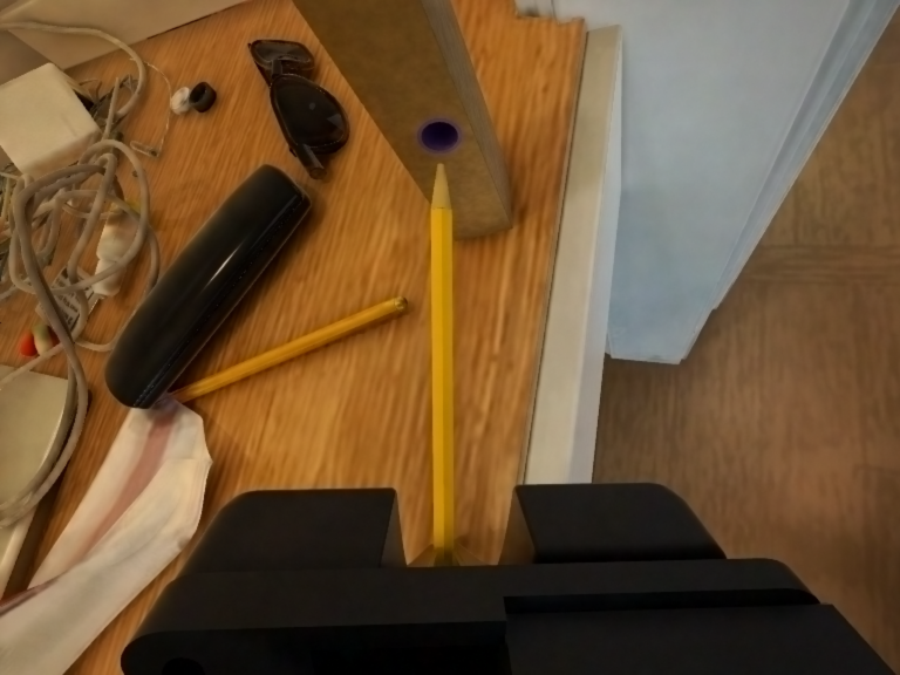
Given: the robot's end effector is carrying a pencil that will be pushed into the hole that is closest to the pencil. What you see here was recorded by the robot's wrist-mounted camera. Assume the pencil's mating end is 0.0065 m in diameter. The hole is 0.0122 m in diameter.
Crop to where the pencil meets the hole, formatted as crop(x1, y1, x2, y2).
crop(320, 70, 520, 270)
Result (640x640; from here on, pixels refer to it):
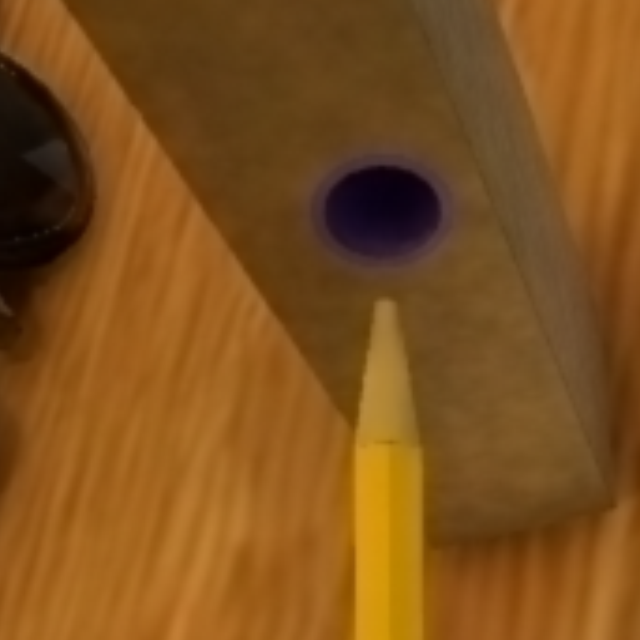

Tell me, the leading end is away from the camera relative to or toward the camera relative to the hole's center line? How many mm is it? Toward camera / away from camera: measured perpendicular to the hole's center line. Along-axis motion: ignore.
Toward, 1.8 mm

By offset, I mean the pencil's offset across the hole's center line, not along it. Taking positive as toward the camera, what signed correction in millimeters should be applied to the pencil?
-1.8 mm

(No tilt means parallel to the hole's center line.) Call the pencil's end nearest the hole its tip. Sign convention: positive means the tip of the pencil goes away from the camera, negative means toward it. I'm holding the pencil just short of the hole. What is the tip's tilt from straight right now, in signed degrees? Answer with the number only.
-22

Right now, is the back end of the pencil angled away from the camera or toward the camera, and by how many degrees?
Away from the camera, 22 degrees

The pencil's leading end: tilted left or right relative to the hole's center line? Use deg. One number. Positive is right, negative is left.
1

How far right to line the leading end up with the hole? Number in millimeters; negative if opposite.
-0.2

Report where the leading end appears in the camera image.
[386, 302]

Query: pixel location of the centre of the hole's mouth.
[382, 214]

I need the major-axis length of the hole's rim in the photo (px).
118 px

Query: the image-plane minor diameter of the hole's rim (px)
92 px

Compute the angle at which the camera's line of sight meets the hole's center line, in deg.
45 degrees

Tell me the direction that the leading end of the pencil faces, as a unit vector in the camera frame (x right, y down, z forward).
[-0.01, -1.00, -0.05]

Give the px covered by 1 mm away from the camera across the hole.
7.5

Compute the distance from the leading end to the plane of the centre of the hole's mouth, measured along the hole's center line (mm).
12.9 mm

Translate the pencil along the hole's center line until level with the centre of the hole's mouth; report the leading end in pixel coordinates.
[384, 200]

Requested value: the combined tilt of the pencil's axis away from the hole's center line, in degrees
22 degrees
